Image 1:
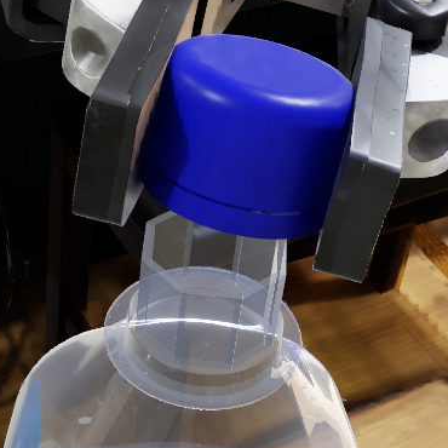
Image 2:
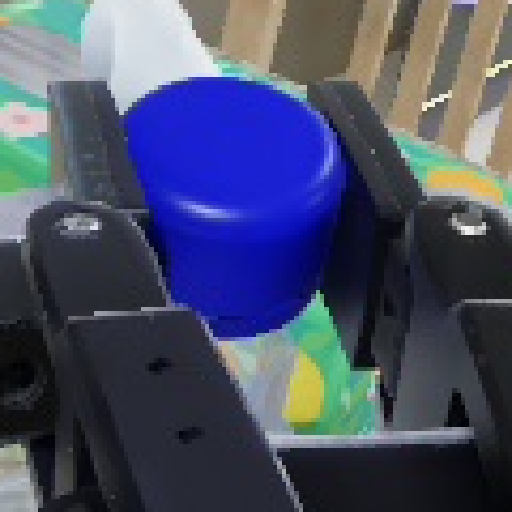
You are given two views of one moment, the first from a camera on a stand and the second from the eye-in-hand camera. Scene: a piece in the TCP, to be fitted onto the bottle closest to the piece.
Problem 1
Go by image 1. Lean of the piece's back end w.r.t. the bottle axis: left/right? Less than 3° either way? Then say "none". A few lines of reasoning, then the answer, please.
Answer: Lower end at (235, 192)
20 mm back along its center line: (267, 68)
If it were straight, that would be at (252, 80)
The difference has a component of 13.3 px right
At about 7.1 px/mm, that's 13.3 / 7.1 = 1.9 mm
Its back end leans asin(1.9 / 20) = 5° that way, so its lower end points left
Answer: Right

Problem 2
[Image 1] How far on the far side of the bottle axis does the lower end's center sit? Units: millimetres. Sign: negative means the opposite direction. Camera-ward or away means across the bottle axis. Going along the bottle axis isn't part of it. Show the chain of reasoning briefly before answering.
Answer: Image 1: lower end at (235, 192), bottle at (215, 247)
Image 2: lower end at (211, 257), bottle at (212, 332)
Let g be the gap along the axis, d the offset away from image 1's camera, and s the offset to the right in image 1
s ≈ 1.8 mm
In image 1 it looks 8.5 mm out along the axis: 0.76 g + 0.65 d = 8.5
In image 2 it looks 9.6 mm out along the axis: 0.84 g - 0.51 d - 0.19 s = 9.6
Solving: g = 11.6 mm, d = -0.4 mm
Answer: -0.4

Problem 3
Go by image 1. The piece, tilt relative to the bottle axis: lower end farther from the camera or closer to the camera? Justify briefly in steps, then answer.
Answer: If it were straight, the piece would be seen about 52° from end-on
It's seen about 66° from end-on
Its back end leans 66 - 52 = 14° farther from the camera, so its lower end points closer to the camera
Answer: Closer
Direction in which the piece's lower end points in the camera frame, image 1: [-0.26, 0.86, 0.43]
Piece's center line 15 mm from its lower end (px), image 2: (225, 171)
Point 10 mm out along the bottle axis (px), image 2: (224, 269)
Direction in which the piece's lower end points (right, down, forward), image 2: [0.02, 0.72, 0.69]
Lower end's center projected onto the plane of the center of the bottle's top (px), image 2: (198, 330)
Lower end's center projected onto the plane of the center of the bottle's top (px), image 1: (227, 251)
